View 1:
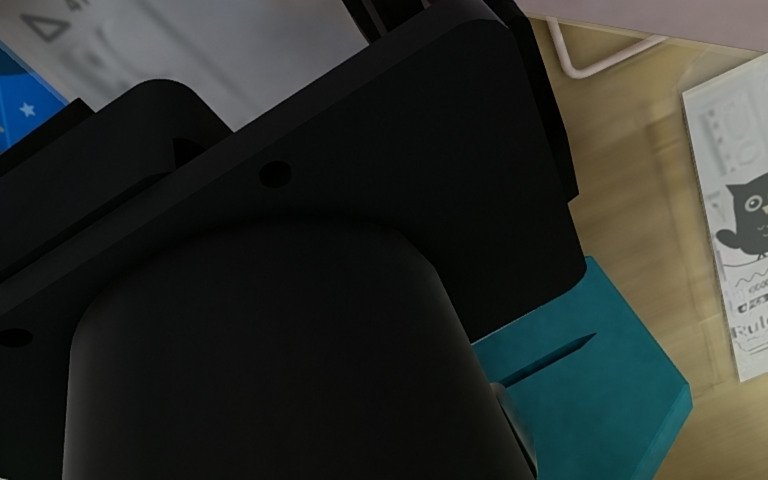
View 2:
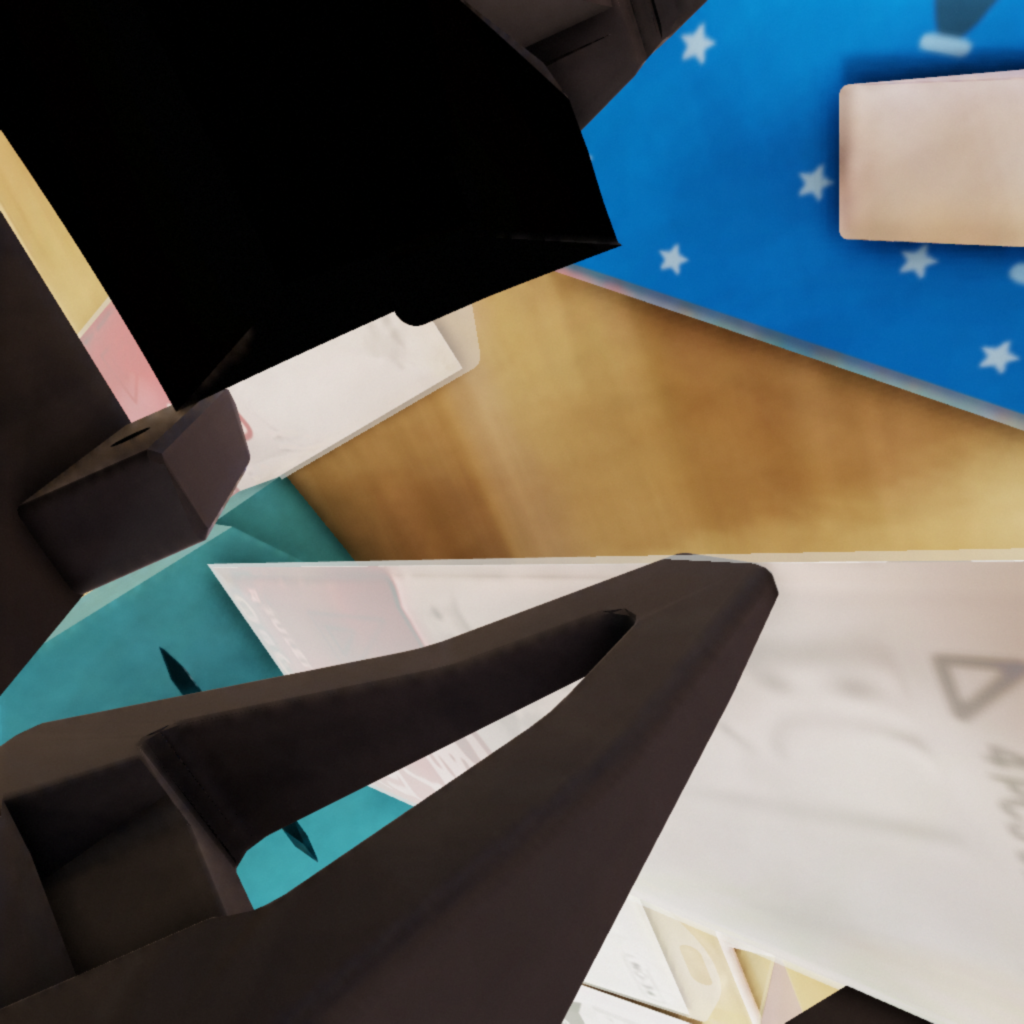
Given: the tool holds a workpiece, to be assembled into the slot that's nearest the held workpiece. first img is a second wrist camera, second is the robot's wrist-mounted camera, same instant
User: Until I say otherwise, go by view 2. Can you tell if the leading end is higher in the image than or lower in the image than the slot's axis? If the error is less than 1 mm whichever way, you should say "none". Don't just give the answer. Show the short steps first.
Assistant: Leading end at (285, 678), slot at (242, 760)
Gap along the axis ≈ 1.4 mm
Pushed straight in, it lands at (284, 677)
Its miss has a component of 77.3 px up in the image
Scale that way ≈ 3.32 px/mm
Offset = 77.3 / 3.32 = 23.3 mm
Answer: higher
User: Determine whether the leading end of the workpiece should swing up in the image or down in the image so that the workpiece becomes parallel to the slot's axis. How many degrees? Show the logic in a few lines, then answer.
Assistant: Leading end at (285, 678)
50 mm back along its center line: (363, 698)
If it were straight, that would be at (342, 717)
The difference has a component of 16.0 px up in the image
At about 3.98 px/mm, that's 16.0 / 3.98 = 4.0 mm
Its tail end leans asin(4.0 / 50) = 5° that way, so its leading end points down in the image
Answer: up, 5°
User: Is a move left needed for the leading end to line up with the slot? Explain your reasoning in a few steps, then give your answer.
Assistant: Leading end at (285, 678), slot at (242, 760)
Gap along the axis ≈ 1.4 mm
Pushed straight in, it lands at (284, 677)
Its miss has a component of 43.1 px right
Scale that way ≈ 3.43 px/mm
Offset = 43.1 / 3.43 = 12.6 mm
Answer: yes
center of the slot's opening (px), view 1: (510, 380)
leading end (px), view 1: (463, 350)
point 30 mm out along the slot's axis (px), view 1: (488, 355)
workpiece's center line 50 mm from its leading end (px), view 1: (413, 293)
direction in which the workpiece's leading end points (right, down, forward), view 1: [0.50, 0.60, 0.63]
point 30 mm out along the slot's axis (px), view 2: (268, 793)
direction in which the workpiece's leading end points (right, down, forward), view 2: [-0.62, 0.06, 0.78]
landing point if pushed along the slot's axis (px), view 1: (464, 351)
